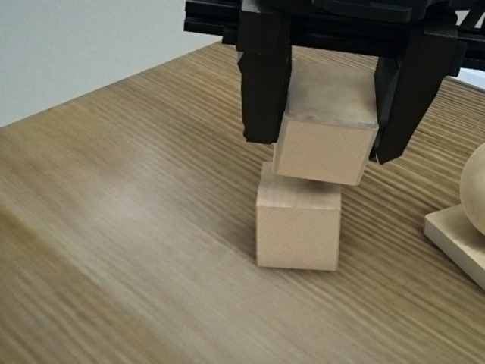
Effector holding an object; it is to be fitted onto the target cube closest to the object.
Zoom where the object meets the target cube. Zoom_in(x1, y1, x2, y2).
zoom_in(180, 40, 430, 290)
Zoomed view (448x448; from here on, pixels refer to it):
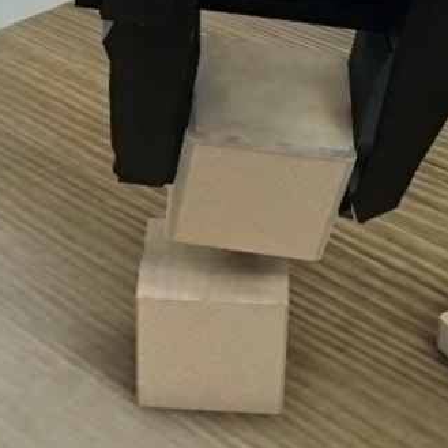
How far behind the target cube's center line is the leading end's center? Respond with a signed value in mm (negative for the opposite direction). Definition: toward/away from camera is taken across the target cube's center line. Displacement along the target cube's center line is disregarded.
6
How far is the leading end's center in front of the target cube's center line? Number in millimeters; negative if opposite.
-6
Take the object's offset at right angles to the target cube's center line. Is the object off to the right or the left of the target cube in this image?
The right
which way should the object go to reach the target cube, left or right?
left
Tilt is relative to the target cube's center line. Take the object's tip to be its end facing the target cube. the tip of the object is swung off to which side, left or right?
left
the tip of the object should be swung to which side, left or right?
right
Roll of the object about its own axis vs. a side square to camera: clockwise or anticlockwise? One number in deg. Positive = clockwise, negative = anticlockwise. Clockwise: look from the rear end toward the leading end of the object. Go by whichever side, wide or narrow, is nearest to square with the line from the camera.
-8.7
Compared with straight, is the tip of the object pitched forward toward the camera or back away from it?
The tip is pitched back away from the camera.
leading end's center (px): (243, 195)
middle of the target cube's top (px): (215, 258)
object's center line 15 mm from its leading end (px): (257, 143)
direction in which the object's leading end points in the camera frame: [-0.10, 0.64, 0.76]
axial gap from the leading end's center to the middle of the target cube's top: 11 mm
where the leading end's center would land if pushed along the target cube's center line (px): (241, 242)
